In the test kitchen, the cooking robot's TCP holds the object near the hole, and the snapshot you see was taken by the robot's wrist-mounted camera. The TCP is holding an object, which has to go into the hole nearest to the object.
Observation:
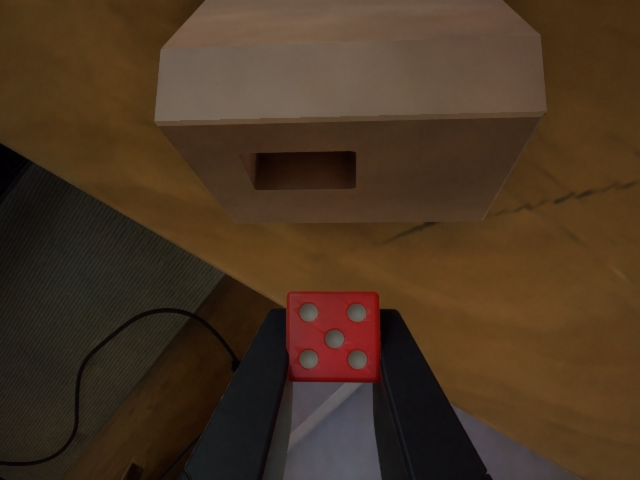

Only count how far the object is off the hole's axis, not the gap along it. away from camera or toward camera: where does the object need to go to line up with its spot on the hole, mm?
toward camera, 10 mm

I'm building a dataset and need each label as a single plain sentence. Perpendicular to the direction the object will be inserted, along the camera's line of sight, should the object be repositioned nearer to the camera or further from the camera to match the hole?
It should be repositioned nearer to the camera.

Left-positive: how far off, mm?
-6 mm

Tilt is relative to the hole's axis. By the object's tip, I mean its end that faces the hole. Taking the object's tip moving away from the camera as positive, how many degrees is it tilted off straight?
-2°
